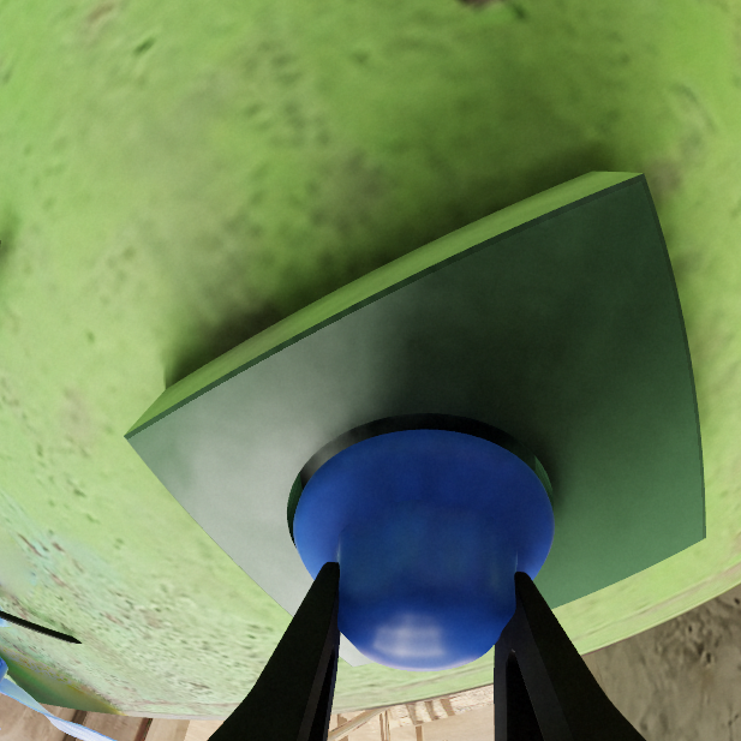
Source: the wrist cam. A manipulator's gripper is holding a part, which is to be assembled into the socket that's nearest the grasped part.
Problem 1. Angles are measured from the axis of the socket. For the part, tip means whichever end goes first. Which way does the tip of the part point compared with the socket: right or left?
Right
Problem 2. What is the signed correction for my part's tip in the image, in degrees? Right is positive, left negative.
-2°
